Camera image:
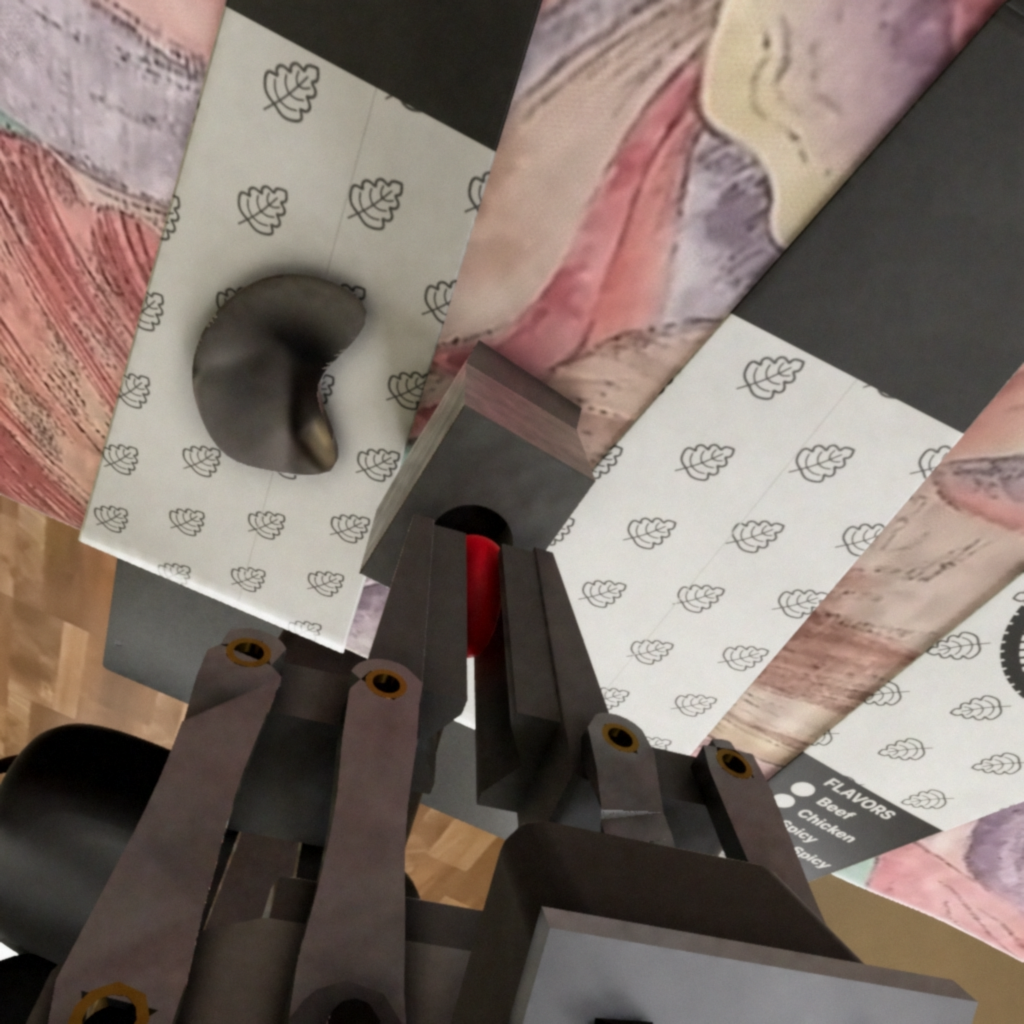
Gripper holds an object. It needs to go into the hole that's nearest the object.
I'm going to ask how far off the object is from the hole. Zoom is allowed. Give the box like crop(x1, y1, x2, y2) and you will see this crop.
crop(330, 410, 610, 690)
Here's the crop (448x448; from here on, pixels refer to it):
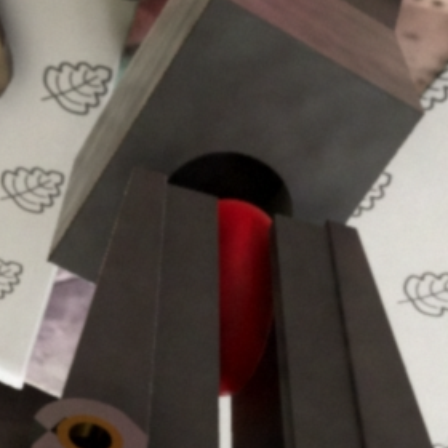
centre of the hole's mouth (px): (225, 213)
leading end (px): (227, 241)
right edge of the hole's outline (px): (293, 213)
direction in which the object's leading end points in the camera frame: [-0.02, -0.52, 0.85]
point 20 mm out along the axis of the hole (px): (224, 279)
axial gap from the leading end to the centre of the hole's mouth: 0.010 m
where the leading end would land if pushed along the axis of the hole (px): (227, 210)
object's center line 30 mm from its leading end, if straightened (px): (227, 356)

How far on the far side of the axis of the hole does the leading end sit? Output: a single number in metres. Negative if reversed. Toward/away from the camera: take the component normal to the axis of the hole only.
-0.001

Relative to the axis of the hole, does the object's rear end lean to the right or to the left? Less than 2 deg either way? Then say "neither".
neither

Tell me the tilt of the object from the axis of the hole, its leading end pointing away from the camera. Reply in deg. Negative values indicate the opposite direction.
-6.5

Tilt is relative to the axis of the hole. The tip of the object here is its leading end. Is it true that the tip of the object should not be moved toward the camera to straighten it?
Yes
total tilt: 6.6 deg
